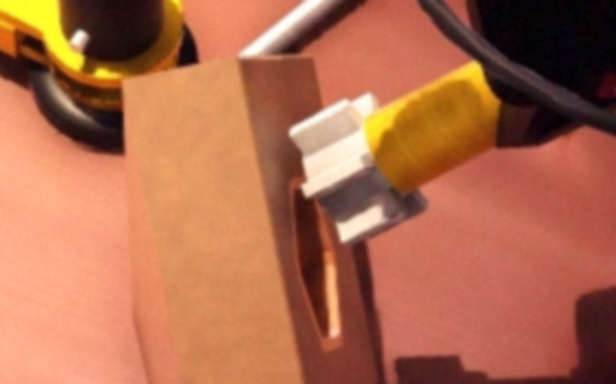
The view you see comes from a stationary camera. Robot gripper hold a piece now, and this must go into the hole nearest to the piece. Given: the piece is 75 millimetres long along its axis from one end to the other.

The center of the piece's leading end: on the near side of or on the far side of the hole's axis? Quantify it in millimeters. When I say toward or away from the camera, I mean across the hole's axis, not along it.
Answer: Unclear from this view: somewhere between 17 mm to the near side and 6 mm to the near side. I'd look again from closer, or from another side.
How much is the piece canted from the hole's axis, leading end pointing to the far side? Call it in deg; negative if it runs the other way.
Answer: 12.5
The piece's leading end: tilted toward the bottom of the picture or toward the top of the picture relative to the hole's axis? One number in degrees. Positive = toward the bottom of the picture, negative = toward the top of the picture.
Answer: 14.9
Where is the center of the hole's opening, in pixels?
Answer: [316, 262]
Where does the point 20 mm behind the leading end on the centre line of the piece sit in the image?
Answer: [397, 149]
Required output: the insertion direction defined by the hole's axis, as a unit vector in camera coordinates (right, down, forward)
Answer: [-0.95, 0.20, 0.24]
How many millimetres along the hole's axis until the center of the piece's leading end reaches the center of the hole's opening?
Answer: 8 mm
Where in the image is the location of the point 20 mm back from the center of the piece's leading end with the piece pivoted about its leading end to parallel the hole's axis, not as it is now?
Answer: [409, 169]
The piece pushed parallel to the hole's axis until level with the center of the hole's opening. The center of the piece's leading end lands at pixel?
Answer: [296, 192]
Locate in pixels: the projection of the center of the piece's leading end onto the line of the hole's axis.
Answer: [347, 257]
